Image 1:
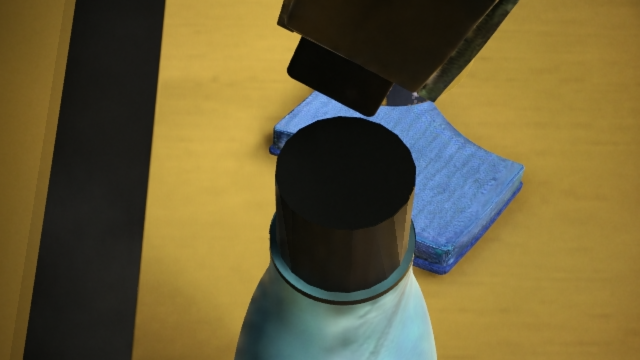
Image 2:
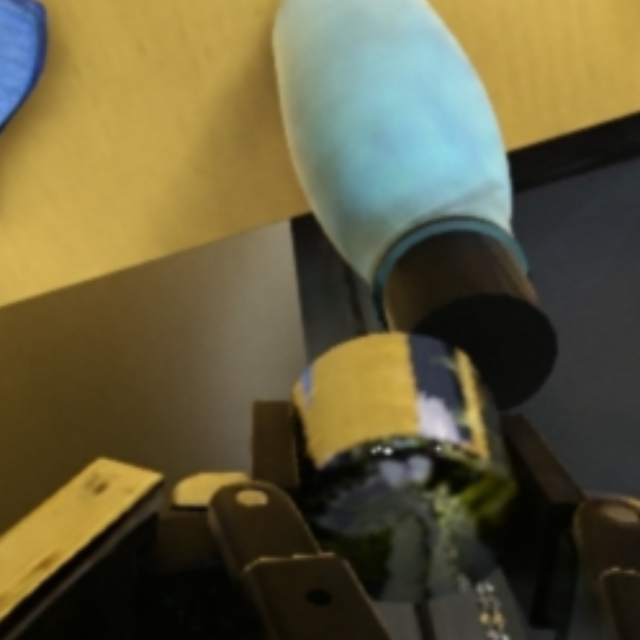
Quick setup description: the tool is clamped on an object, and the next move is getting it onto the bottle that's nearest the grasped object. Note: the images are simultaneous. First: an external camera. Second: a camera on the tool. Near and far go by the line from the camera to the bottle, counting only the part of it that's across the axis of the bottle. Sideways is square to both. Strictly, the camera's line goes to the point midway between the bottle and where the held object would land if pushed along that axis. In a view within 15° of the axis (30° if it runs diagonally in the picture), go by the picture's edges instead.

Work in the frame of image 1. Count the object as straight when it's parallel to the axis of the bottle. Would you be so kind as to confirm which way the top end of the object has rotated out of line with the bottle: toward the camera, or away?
Away

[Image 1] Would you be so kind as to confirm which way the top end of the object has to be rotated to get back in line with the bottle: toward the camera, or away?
Toward

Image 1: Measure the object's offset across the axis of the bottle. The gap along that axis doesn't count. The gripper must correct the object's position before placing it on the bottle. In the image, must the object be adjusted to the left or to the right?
To the left

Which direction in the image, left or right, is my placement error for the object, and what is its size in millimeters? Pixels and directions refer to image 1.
Right, 8.6 mm
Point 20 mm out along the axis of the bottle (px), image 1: (348, 119)
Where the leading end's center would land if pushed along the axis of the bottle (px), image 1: (386, 103)
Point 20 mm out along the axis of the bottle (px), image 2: (502, 419)
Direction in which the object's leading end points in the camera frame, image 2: [0.05, -0.56, 0.83]
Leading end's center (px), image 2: (389, 413)

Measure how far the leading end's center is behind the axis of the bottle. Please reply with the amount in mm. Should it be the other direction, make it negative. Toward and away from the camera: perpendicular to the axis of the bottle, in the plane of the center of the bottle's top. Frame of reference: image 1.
21.2

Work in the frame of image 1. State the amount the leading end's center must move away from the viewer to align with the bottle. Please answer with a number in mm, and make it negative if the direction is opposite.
-21.2
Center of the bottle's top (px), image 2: (478, 359)
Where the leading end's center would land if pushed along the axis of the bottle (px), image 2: (374, 348)
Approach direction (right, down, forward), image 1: [-0.01, 0.57, 0.82]
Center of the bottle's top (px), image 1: (345, 171)
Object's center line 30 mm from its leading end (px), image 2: (404, 534)
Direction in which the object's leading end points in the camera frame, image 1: [0.00, 0.63, 0.78]
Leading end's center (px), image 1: (391, 45)
